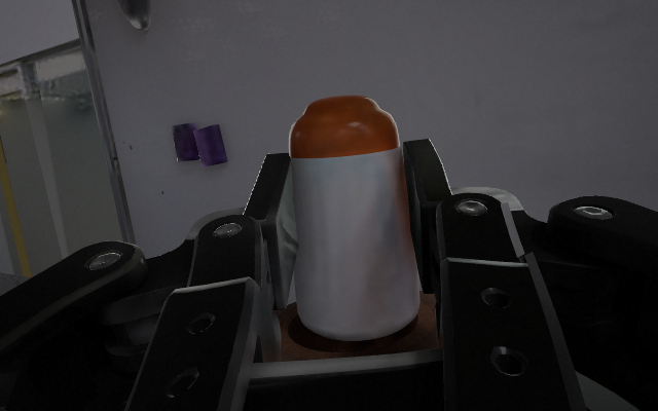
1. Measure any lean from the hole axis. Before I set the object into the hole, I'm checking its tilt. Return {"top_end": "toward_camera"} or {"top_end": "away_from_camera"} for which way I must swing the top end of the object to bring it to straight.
{"top_end": "away_from_camera"}

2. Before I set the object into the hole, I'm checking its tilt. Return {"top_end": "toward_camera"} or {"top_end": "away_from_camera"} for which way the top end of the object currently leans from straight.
{"top_end": "toward_camera"}

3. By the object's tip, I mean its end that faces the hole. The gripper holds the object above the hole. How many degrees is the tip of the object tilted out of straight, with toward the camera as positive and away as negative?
-2.8°

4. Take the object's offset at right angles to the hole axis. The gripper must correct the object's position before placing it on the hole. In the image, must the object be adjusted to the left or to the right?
To the left

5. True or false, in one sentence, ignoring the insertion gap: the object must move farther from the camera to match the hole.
True, it must move farther from the camera.

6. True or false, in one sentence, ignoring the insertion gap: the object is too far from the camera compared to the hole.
False, it is not too far from the camera.
